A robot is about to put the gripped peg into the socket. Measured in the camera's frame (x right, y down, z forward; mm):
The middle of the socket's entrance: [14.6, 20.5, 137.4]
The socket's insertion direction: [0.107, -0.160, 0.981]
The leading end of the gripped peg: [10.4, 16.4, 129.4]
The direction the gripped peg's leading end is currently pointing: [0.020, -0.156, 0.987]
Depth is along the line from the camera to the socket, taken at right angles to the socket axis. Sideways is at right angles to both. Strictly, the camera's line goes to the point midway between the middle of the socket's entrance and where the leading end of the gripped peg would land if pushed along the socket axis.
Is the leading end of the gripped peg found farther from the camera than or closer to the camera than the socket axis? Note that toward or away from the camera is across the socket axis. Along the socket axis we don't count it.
Closer

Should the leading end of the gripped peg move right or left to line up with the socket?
Right

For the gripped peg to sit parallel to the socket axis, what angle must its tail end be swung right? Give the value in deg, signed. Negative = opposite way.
-5

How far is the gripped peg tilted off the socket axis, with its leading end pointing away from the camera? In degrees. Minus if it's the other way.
0
